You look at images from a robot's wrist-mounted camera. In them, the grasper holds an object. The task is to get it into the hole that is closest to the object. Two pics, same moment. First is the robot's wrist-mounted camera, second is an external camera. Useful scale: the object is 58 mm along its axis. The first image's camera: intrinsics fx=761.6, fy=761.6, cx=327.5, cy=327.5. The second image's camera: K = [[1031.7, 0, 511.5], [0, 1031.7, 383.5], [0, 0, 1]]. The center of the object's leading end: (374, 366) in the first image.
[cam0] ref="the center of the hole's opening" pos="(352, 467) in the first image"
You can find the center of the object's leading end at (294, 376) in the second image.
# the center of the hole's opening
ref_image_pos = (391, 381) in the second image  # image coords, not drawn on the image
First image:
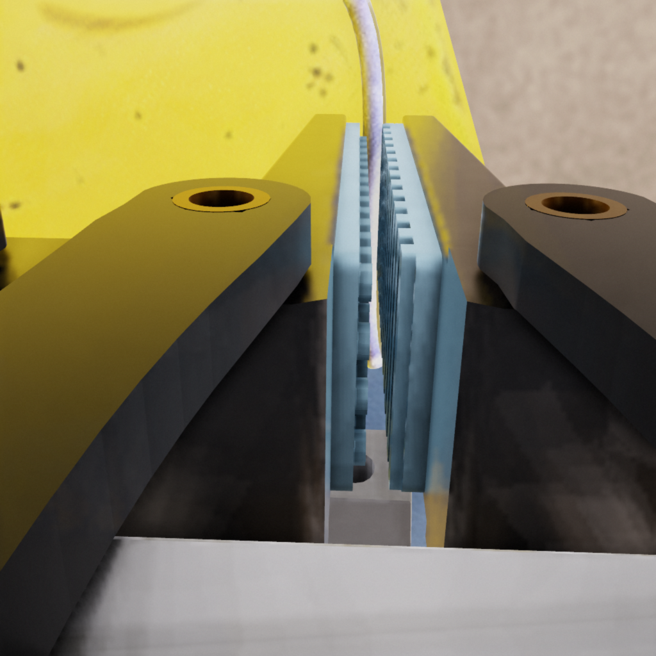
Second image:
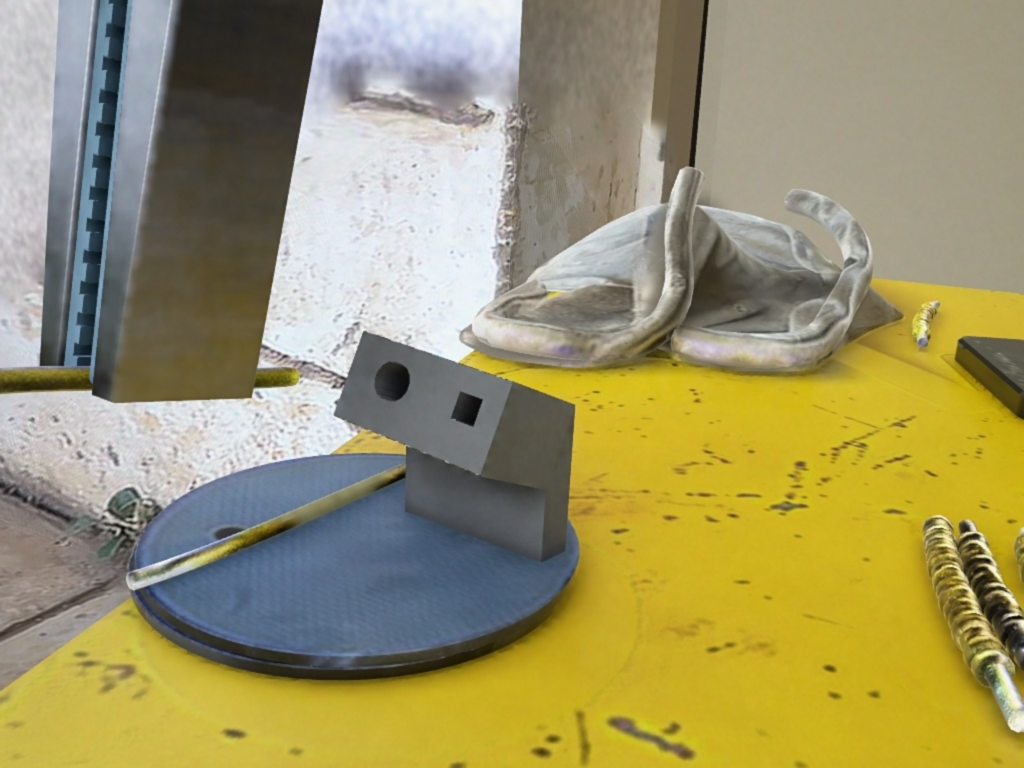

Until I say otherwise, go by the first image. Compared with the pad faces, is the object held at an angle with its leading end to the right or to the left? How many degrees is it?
Right, 3°

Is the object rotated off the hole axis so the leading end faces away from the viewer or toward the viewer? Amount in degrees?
Toward, 12°

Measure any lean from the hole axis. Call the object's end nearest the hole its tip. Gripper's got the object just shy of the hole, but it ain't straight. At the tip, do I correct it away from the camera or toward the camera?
Away

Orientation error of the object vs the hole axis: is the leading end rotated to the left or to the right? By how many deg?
Left, 1°

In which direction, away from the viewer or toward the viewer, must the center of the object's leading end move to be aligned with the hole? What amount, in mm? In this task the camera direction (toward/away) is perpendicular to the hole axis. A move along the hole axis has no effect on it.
Toward, 3.8 mm

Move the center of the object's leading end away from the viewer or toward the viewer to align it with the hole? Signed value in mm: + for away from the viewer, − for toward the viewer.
-3.8
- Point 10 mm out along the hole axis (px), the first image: (350, 427)
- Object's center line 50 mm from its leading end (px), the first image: (370, 49)
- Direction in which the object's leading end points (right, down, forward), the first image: [0.04, 0.90, 0.42]
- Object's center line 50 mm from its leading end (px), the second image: (12, 379)
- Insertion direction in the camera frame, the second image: [0.49, 0.18, 0.85]
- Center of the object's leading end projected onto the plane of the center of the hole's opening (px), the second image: (367, 396)
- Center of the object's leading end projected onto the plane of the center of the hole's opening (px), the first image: (376, 451)

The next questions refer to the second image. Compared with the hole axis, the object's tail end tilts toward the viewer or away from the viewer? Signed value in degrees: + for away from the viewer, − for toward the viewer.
0

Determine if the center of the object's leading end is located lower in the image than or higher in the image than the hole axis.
Lower

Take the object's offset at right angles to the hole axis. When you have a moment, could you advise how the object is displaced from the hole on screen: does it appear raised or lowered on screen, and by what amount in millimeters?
Lowered, 4.0 mm

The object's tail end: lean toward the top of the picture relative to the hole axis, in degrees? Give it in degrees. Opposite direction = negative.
-12

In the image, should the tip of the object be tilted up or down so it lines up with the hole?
down
